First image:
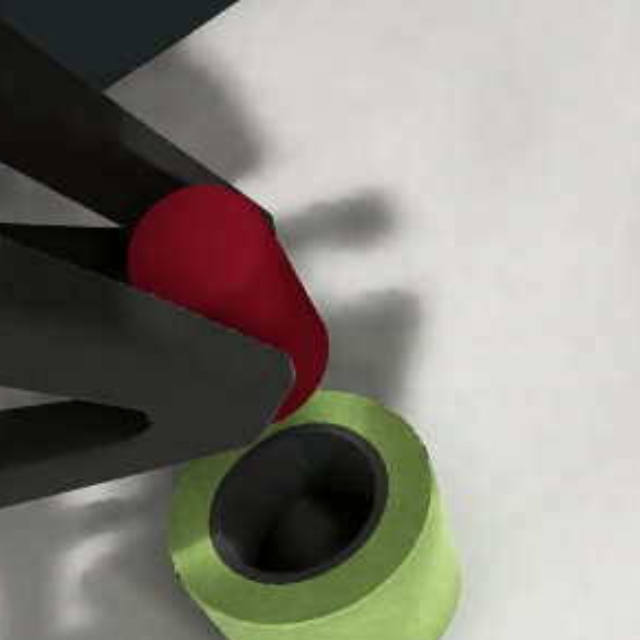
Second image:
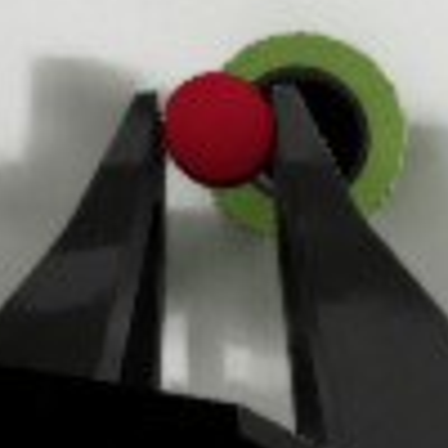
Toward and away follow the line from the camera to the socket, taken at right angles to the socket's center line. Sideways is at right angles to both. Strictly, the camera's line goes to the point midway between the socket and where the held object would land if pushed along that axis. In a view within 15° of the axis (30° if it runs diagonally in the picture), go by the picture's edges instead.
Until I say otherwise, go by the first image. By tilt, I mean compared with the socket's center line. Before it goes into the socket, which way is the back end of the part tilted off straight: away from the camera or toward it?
The back end is tilted 13° toward the camera.
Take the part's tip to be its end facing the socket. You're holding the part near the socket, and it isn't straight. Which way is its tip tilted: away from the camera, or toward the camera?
away
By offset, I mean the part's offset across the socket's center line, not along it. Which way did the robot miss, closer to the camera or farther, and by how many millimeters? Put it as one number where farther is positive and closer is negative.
+10.4 mm
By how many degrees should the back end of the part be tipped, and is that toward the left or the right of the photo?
6°, toward the right.
